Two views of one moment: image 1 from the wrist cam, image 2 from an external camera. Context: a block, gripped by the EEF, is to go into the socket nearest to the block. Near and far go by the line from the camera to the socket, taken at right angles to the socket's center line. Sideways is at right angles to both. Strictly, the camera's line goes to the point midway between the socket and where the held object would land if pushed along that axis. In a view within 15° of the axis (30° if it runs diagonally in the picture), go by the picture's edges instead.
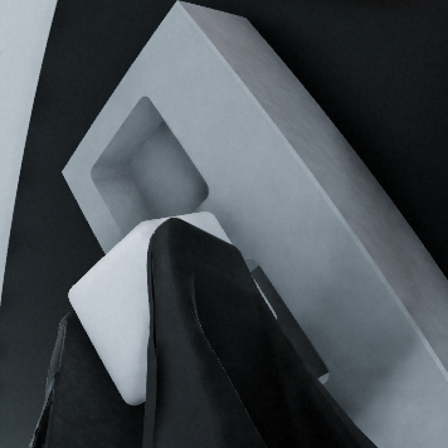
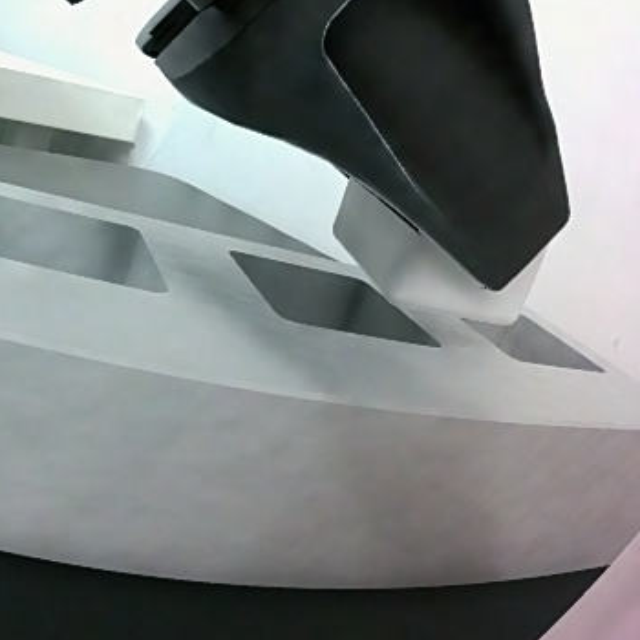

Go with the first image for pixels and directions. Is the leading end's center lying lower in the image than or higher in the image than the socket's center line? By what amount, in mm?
Higher, 17 mm
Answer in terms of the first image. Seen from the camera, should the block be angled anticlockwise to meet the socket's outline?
Yes
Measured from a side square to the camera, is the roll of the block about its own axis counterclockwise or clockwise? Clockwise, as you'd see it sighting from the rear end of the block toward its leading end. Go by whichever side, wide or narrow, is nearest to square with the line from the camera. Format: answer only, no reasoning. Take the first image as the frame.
Counterclockwise
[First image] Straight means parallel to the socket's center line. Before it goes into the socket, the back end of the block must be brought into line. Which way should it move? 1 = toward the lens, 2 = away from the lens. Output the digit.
2
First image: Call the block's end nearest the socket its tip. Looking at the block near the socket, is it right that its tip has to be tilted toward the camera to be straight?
Yes
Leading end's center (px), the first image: [203, 295]
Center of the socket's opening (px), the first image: [245, 348]
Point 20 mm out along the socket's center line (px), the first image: [196, 375]
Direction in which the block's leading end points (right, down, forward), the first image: [0.58, -0.06, 0.81]
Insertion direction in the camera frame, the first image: [0.65, -0.11, 0.75]
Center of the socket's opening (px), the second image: [330, 296]
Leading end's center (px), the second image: [417, 281]
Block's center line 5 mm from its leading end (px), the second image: [427, 258]
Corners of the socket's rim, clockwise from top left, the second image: [223, 248], [363, 279], [447, 350], [281, 319]
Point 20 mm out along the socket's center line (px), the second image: [363, 197]
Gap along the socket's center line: 8 mm
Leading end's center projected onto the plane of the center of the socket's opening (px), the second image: [404, 317]
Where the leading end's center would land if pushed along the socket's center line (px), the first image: [221, 288]
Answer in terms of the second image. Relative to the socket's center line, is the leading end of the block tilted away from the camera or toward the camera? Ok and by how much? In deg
Away, 5.8°
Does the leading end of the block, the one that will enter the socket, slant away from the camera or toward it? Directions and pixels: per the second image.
away
